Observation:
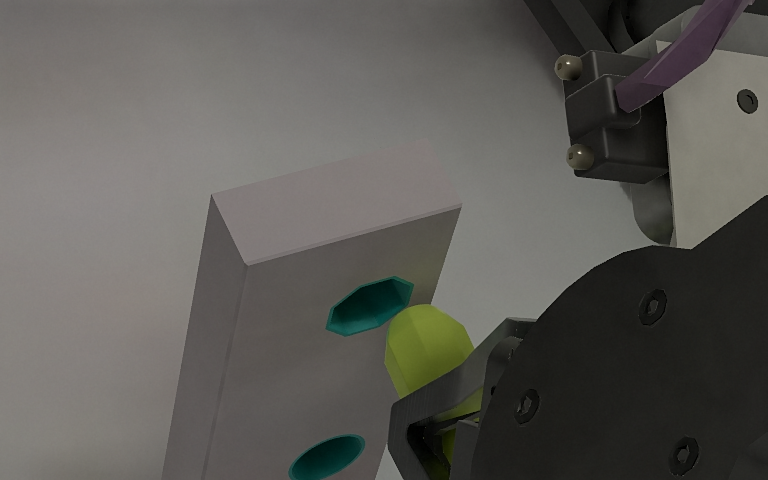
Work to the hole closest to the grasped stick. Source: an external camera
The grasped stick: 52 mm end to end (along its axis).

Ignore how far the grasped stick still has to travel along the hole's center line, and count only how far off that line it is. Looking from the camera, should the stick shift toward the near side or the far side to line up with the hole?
Near side

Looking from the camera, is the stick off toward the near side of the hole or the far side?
Far side

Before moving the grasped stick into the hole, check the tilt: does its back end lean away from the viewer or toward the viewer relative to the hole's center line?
toward

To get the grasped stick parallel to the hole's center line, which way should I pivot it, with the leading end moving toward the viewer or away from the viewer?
toward

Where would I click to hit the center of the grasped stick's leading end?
(414, 322)

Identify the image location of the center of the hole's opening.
(369, 306)

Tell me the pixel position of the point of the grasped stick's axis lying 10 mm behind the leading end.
(428, 354)

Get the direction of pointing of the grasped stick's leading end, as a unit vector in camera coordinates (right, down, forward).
[-0.32, -0.70, 0.64]

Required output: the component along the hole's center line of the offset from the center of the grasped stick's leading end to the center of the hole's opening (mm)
5

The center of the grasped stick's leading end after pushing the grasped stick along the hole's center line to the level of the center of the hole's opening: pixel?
(405, 306)
